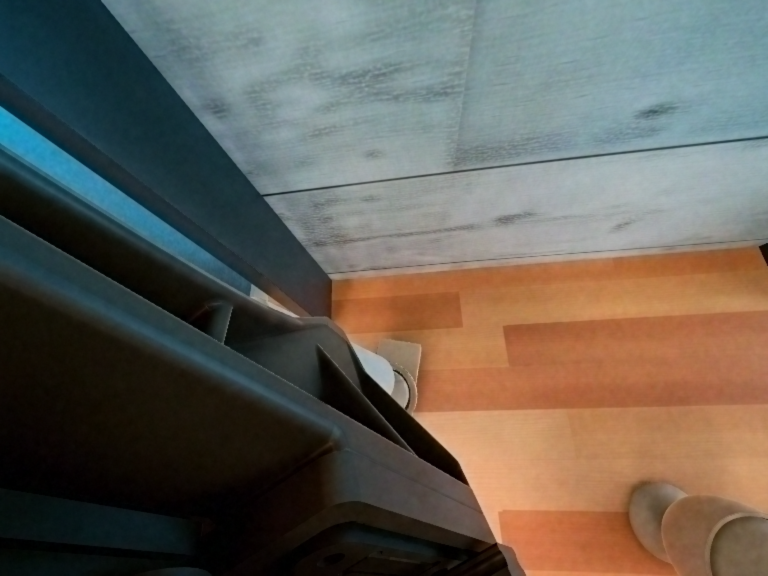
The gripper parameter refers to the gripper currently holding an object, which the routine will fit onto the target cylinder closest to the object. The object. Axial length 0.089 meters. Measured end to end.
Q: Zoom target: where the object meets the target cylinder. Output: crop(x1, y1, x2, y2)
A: crop(310, 310, 450, 450)
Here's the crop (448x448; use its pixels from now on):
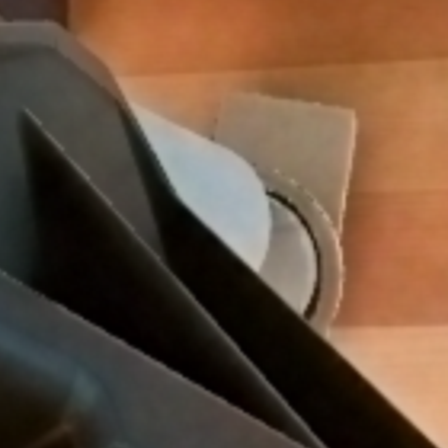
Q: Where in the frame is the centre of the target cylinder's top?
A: (226, 269)
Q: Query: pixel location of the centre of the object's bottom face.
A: (195, 228)
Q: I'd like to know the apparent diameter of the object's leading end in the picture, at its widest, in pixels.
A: 174 px
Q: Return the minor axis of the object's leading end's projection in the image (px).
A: 144 px
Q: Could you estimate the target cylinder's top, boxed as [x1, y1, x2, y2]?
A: [146, 185, 307, 358]
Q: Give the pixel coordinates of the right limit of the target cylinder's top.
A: (309, 269)
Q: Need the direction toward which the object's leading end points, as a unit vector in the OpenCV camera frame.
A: [0.43, 0.40, 0.81]
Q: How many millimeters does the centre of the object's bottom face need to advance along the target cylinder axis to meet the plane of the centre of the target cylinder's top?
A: Can't tell exactly from nearly end-on: roughly 0 to 14 mm. A look from the side would settle it.
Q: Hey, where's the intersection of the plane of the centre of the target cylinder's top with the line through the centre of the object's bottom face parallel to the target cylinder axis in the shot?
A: (200, 228)
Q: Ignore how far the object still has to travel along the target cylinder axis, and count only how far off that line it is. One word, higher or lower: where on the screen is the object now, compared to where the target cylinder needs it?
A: higher
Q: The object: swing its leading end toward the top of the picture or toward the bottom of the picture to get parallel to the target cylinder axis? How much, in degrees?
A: Hard to tell from this view: somewhere between 28° up and 5° down. A closer look or another angle would help.
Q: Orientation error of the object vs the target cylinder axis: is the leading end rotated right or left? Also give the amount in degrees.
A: Can't tell exactly from this view: probably between 8° right and 42° right. I'd look again from closer, or from another side.
